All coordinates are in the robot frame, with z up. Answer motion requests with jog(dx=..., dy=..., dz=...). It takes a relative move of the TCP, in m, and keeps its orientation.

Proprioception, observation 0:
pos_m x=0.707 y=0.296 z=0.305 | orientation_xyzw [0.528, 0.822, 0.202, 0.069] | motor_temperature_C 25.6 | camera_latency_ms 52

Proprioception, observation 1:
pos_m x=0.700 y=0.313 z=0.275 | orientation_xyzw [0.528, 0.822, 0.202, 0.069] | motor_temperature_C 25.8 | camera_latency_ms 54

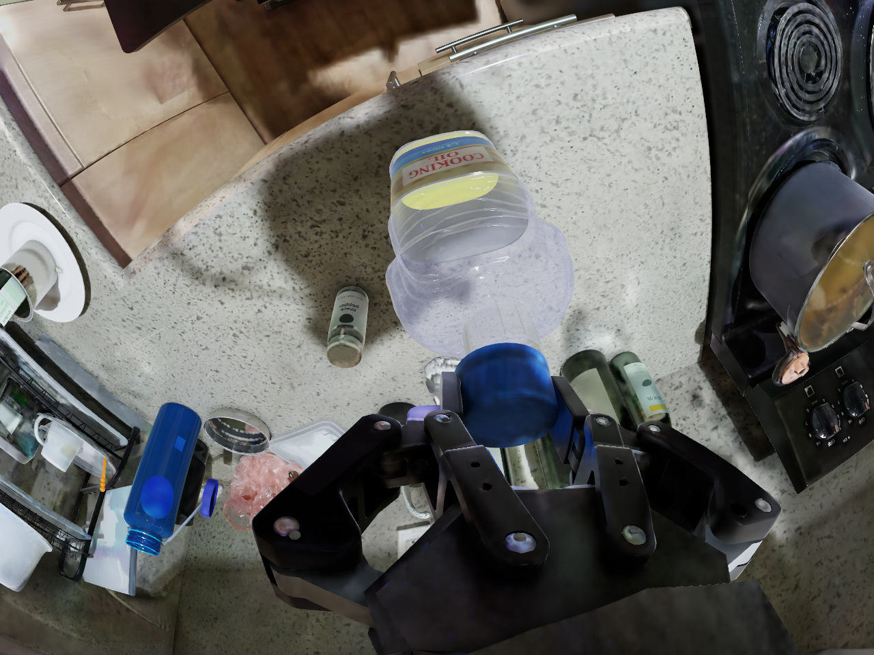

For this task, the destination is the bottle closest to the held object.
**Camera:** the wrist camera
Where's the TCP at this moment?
x=0.700 y=0.313 z=0.275

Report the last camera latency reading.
54 ms
